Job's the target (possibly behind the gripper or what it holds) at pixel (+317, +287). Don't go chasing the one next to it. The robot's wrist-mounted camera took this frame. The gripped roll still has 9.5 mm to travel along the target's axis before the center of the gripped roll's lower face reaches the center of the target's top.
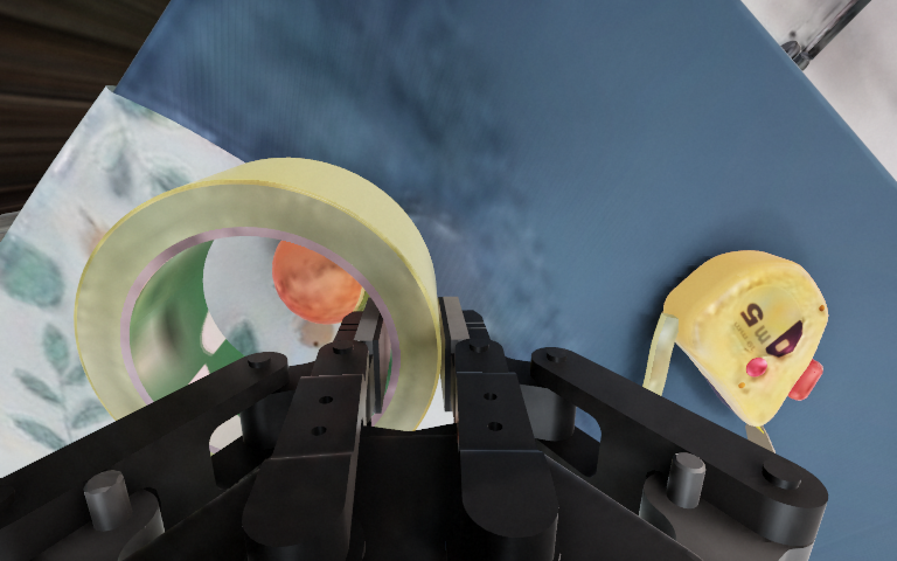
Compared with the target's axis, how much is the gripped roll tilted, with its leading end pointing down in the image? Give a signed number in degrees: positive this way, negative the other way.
-4

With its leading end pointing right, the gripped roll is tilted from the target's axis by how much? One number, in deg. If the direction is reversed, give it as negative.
0

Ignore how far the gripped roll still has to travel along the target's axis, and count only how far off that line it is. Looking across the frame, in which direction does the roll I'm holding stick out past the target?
To the left.

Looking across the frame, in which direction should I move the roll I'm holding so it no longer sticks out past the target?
To the right.
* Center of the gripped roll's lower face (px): (302, 294)
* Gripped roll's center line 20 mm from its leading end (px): (289, 317)
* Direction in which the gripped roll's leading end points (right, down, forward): [-0.06, -0.37, 0.93]
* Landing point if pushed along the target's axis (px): (308, 287)
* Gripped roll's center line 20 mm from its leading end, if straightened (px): (288, 313)
